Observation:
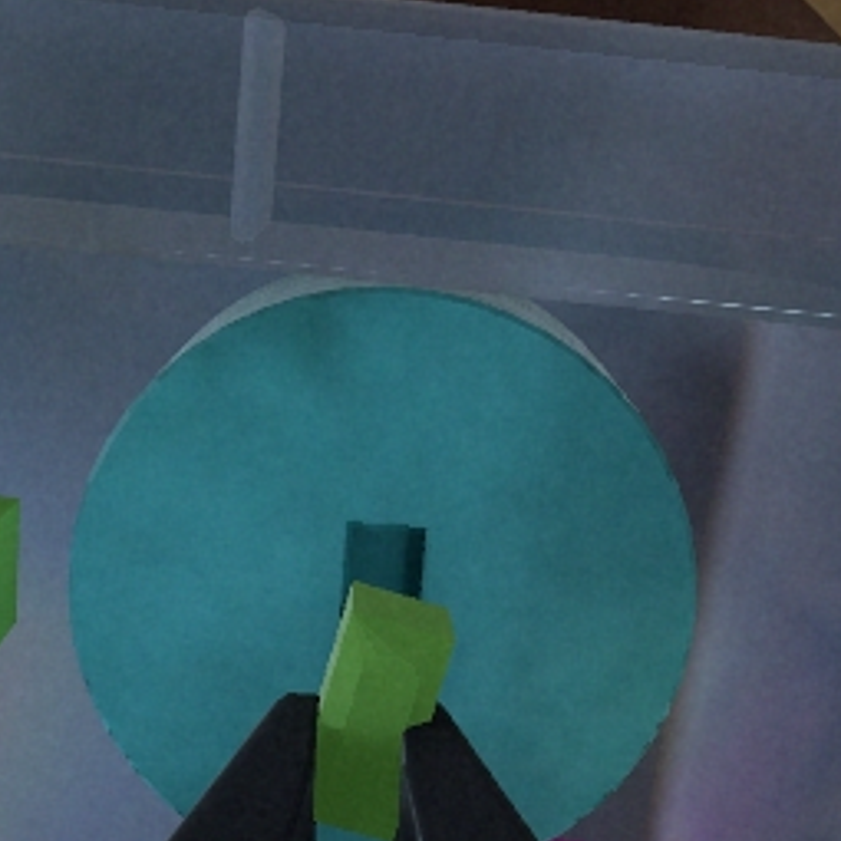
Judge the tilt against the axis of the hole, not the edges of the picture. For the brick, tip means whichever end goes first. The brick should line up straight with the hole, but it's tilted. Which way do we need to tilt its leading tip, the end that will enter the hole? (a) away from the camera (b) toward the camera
b

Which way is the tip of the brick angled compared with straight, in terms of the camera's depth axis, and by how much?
Away from the camera, 6°

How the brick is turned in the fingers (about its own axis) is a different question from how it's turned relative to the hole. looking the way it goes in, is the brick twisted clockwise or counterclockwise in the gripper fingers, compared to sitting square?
clockwise

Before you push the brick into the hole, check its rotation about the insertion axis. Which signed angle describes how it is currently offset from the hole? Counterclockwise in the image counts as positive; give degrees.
-12°

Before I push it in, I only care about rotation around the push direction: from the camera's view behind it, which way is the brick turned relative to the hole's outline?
Clockwise

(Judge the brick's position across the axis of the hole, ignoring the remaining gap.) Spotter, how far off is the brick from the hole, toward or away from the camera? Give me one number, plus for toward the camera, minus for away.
+4.9 mm
